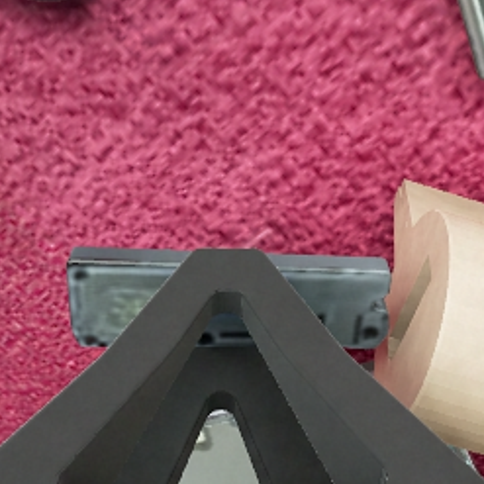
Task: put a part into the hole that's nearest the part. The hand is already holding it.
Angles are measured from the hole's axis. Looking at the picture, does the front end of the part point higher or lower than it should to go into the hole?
higher
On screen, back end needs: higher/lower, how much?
Higher, 15°
